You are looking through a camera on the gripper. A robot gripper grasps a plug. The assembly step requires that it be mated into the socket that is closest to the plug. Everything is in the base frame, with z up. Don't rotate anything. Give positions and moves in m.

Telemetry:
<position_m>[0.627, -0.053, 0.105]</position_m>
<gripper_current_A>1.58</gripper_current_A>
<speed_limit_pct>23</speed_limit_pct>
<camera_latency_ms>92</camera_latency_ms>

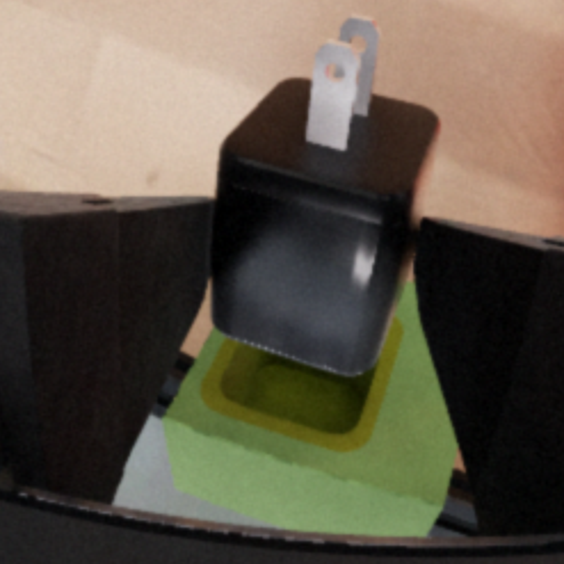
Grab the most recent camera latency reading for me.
92 ms
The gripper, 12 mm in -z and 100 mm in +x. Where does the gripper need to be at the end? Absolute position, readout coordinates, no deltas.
[0.727, -0.053, 0.093]
